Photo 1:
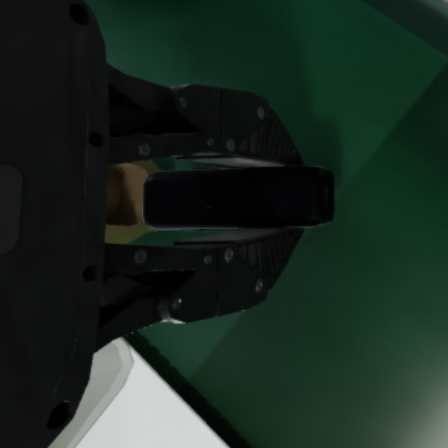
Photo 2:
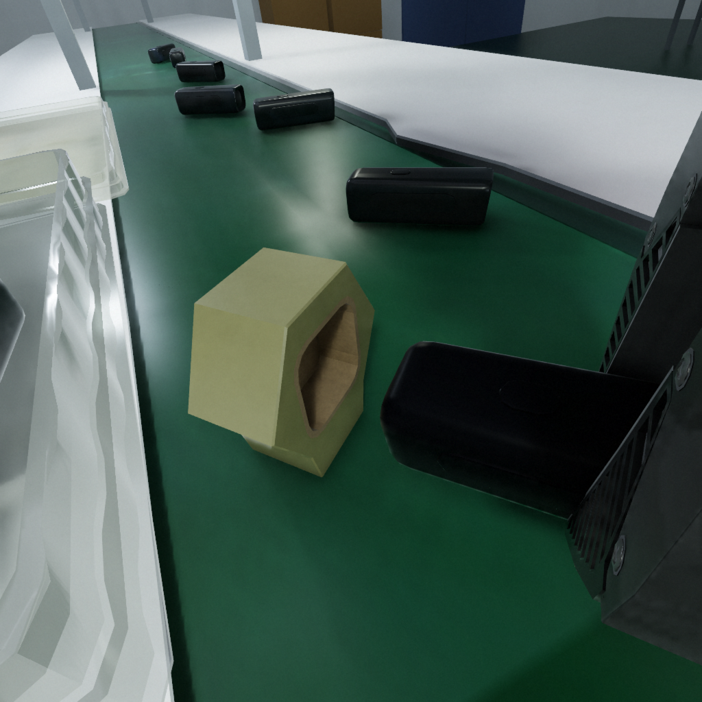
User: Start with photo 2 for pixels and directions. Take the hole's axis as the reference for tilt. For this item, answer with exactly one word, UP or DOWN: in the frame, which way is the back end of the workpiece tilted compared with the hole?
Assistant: UP
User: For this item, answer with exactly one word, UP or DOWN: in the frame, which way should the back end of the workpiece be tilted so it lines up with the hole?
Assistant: DOWN
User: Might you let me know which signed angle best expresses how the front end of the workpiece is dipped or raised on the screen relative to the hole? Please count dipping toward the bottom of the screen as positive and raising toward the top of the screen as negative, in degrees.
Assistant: +2.4°
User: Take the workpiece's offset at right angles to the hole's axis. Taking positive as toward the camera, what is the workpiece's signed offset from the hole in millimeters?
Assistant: +2.0 mm
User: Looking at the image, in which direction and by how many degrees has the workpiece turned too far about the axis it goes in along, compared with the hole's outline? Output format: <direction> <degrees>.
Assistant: counterclockwise 9.6
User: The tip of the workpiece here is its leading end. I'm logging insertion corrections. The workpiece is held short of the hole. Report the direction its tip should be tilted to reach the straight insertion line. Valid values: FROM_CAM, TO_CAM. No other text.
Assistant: TO_CAM
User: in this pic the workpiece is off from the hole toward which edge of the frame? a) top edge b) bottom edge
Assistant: b
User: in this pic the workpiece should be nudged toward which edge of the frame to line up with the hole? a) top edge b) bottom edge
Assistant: a
